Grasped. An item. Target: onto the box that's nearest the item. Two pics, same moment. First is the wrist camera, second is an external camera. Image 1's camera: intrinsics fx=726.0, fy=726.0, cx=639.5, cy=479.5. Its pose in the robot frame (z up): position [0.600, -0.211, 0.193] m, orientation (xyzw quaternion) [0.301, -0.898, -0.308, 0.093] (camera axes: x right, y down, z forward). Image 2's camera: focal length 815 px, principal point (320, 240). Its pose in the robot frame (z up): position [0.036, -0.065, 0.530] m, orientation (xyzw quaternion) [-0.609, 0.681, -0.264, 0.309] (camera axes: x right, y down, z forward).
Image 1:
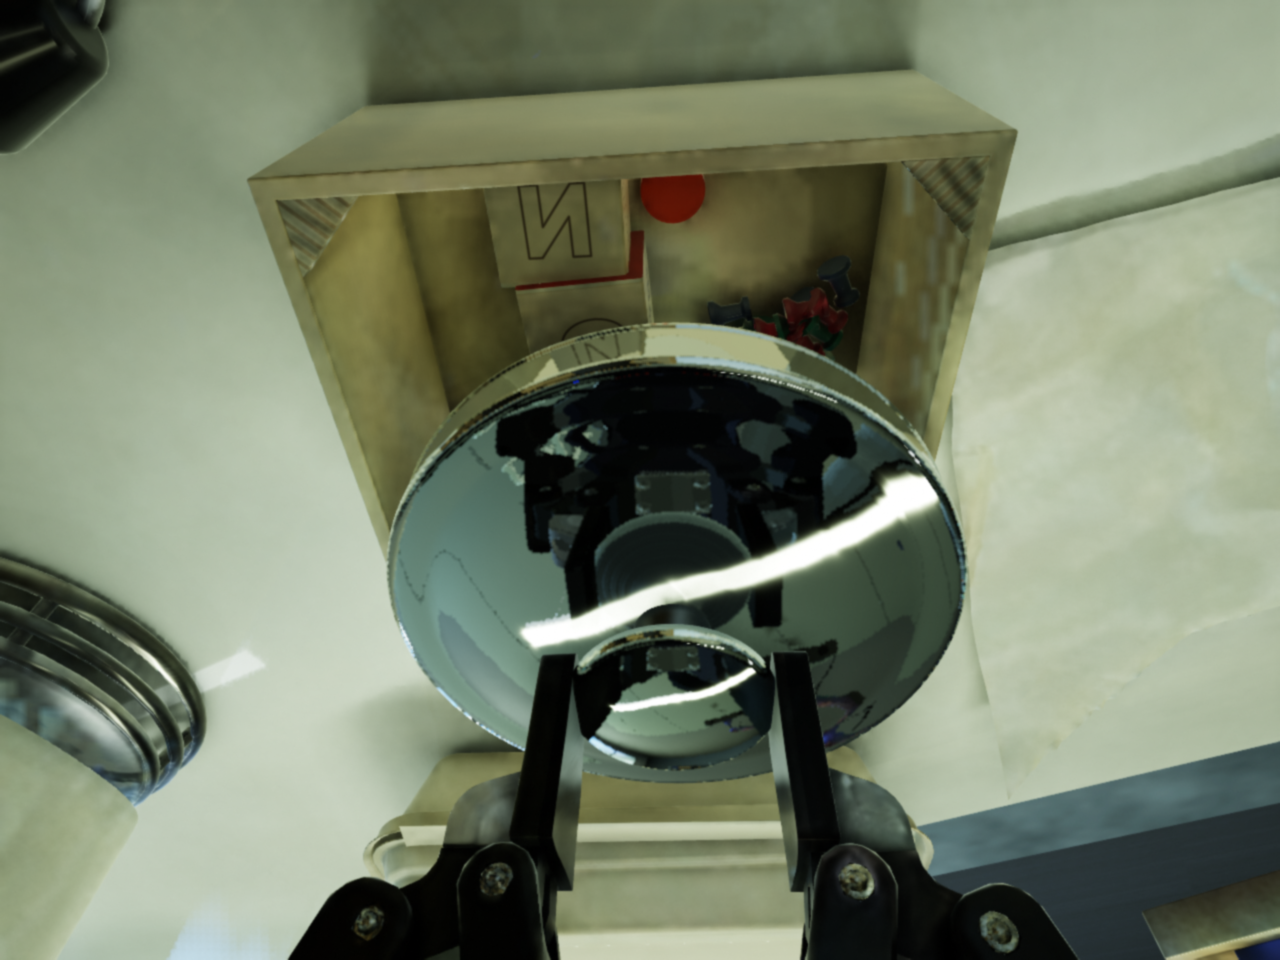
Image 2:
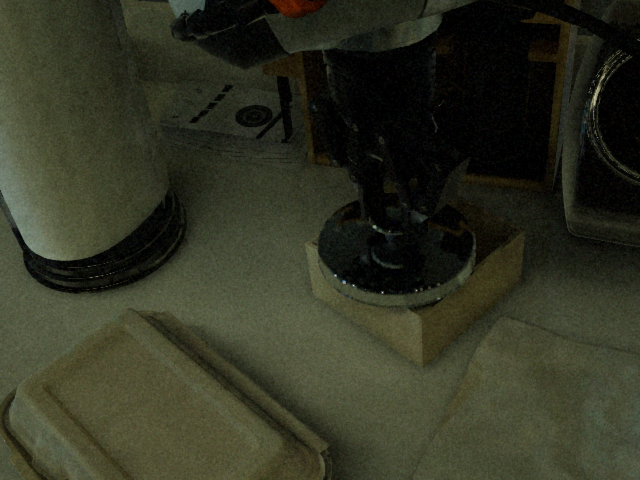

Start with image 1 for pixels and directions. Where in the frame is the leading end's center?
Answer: (672, 572)

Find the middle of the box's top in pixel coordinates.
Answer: (641, 467)

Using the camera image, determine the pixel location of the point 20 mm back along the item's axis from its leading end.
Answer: (672, 634)

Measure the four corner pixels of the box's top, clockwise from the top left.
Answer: (234, 176), (1021, 127), (897, 651), (421, 663)

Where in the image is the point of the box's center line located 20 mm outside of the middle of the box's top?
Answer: (639, 527)

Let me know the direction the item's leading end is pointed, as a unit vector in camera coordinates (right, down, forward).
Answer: [0.04, -0.56, 0.82]

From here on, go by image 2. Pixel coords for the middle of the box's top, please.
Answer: (414, 236)

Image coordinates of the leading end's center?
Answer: (396, 253)

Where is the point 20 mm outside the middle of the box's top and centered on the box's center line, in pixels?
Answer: (413, 218)

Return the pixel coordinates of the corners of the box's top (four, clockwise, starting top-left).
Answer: (304, 242), (406, 168), (525, 229), (422, 318)

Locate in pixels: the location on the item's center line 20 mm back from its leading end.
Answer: (395, 234)

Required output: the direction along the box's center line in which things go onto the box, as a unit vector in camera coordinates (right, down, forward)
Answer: [0.10, 0.74, 0.67]

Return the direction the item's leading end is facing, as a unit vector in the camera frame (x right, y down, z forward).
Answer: [0.07, 0.77, 0.63]

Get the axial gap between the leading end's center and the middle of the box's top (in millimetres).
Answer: 4.1

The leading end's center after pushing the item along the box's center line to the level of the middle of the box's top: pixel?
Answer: (396, 257)

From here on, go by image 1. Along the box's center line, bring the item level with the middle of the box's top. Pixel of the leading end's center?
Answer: (671, 561)

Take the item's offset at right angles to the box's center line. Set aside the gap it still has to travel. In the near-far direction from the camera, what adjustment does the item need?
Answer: Move it nearer the camera.

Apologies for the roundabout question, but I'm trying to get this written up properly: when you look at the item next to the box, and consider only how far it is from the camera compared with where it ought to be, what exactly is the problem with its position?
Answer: It's too far from the camera

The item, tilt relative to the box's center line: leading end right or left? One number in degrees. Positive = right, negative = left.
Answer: 1.0

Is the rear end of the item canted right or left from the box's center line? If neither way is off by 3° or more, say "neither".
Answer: neither

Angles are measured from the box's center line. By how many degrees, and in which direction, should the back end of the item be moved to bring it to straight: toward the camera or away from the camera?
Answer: 3.1°, away from the camera

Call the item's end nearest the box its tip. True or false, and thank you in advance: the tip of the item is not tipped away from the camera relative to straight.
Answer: False

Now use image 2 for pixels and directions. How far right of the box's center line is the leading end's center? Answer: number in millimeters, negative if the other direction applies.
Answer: -15.5
